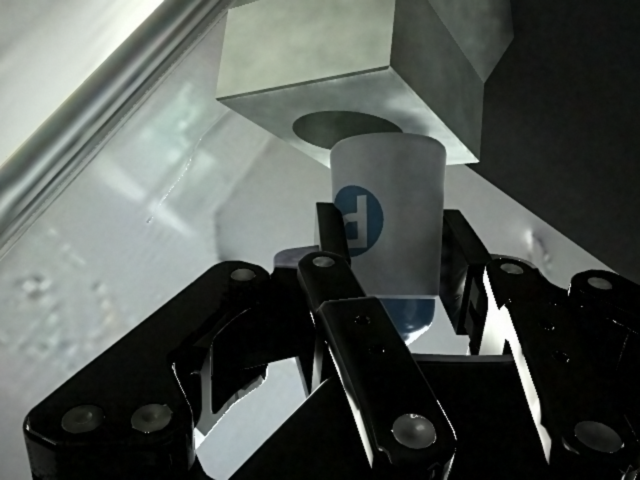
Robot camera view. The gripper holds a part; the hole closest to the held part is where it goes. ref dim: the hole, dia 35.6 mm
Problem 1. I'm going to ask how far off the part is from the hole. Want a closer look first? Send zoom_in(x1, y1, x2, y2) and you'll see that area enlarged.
zoom_in(210, 30, 560, 380)
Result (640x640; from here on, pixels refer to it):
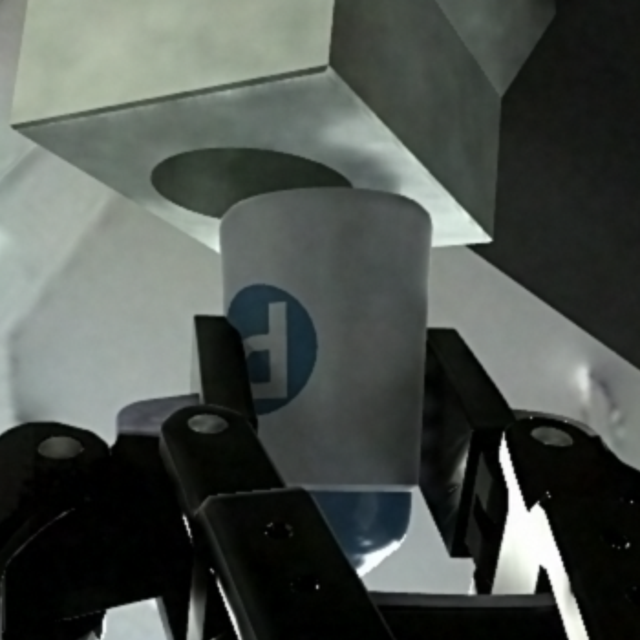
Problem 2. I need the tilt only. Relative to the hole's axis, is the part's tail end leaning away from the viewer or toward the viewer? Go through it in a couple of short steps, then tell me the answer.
If it were straight, the part would be seen about 70° from end-on
It's seen about 75° from end-on
Its tail end leans 75 - 70 = 5° away from the viewer, so its leading end points toward the viewer
Answer: Away
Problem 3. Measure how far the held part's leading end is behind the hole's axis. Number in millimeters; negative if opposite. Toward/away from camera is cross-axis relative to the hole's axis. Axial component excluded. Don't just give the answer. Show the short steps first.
Leading end at x=324, y=212, hole at x=252, y=189
Gap along the axis ≈ 5.5 mm
Pushed straight in, it lands at x=327, y=180
Its miss has a component of 15.4 px toward the viewer
Scale that way ≈ 2.18 px/mm
Offset = 15.4 / 2.18 = 7.1 mm
Answer: -7.1
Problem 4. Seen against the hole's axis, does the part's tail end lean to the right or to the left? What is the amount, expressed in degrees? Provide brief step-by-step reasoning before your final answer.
Leading end at x=324, y=212
30 mm back along its center line: x=323, y=392
If it were straight, that would be at x=308, y=389
The difference has a component of 16.3 px to the right
At about 6.21 px/mm, that's 16.3 / 6.21 = 2.6 mm
Its tail end leans asin(2.6 / 30) = 5° that way, so its leading end points to the left
Answer: Right, 5 deg
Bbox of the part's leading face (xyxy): [222, 182, 429, 236]
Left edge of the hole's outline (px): x=151, y=181
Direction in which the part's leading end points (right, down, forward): [0.01, -1.00, 0.09]
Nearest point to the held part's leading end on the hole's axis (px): x=249, y=219
